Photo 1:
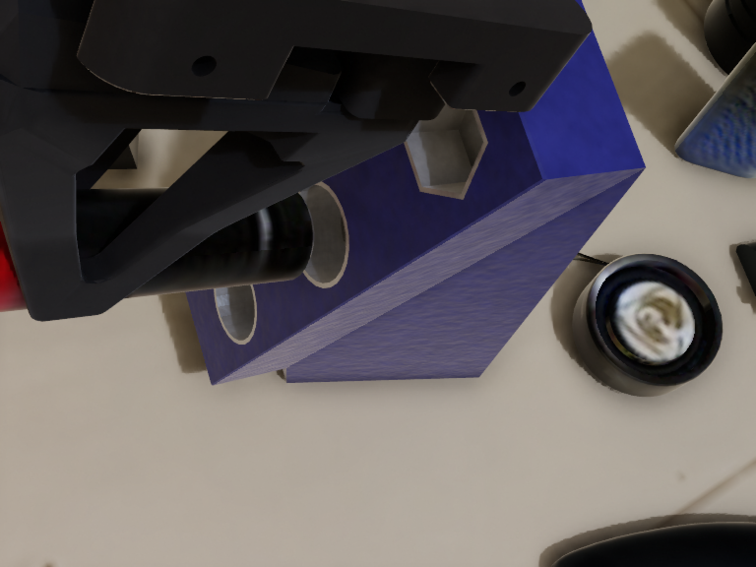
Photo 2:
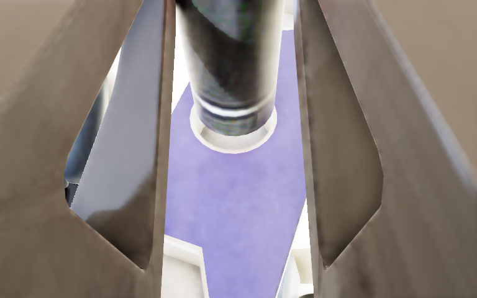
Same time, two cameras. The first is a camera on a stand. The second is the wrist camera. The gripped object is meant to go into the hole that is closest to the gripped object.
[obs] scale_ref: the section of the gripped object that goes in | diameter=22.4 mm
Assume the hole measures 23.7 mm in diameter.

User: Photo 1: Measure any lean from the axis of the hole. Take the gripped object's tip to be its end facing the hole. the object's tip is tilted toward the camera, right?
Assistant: no
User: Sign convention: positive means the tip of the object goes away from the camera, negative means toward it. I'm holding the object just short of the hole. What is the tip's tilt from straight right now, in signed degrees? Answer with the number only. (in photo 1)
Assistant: 5
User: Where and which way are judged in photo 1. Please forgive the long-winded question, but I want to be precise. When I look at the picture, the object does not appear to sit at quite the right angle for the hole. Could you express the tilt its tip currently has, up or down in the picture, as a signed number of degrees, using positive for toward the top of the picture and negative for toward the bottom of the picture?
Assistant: -3°
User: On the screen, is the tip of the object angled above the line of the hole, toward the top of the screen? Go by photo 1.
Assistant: No
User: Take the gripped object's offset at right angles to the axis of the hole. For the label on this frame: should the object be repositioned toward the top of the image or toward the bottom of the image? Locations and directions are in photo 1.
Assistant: Bottom
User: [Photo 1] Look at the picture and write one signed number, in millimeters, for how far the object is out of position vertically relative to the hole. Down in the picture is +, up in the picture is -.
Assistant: -1 mm
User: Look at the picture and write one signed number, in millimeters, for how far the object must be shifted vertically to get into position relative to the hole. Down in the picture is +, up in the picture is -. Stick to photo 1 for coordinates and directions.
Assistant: +1 mm
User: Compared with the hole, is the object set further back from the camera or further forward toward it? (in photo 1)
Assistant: Further forward
